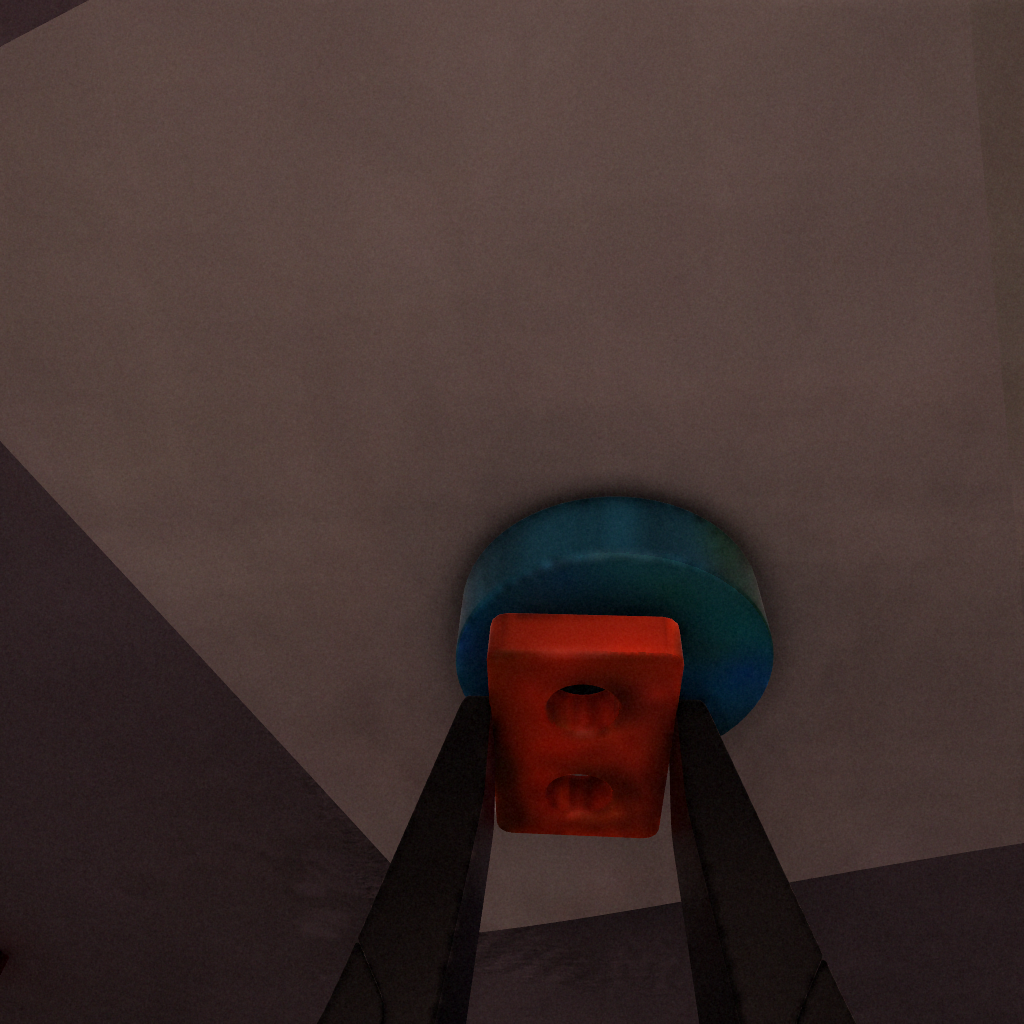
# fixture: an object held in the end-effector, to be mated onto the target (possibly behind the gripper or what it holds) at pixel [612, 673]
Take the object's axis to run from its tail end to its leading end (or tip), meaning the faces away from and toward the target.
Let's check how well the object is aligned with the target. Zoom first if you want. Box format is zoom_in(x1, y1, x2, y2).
zoom_in(290, 420, 890, 1020)
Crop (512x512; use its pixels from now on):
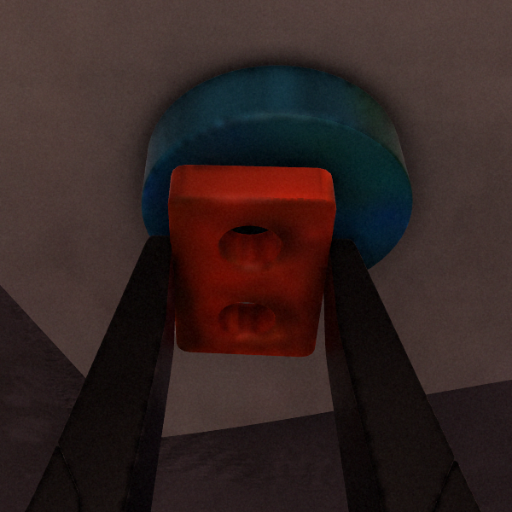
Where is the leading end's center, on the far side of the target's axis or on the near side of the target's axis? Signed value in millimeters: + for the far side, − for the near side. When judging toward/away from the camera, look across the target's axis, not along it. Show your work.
Leading end at (247, 251), target at (275, 216)
Gap along the axis ≈ 10.8 mm
Pushed straight on, it lands at (246, 206)
Its miss has a component of 10.8 px to the near side
Scale that way ≈ 3.54 px/mm
Offset = 10.8 / 3.54 = 3.1 mm
Answer: -3.1
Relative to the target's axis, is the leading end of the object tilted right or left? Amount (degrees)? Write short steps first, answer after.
Leading end at (247, 251)
10 mm back along its center line: (248, 300)
If it were straight, that would be at (249, 300)
The difference has a component of 1.0 px left
At about 6.01 px/mm, that's 1.0 / 6.01 = 0.2 mm
Its tail end leans asin(0.2 / 10) = 1° that way, so its leading end points right
Answer: Right, 1°
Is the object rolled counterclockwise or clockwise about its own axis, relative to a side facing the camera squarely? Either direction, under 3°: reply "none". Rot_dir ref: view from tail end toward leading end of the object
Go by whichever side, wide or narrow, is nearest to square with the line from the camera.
none
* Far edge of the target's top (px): (277, 297)
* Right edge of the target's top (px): (414, 212)
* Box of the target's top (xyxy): [140, 114, 414, 296]
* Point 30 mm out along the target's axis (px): (284, 361)
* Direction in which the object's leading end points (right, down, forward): [0.06, -0.62, 0.79]
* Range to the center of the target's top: 14.0 cm
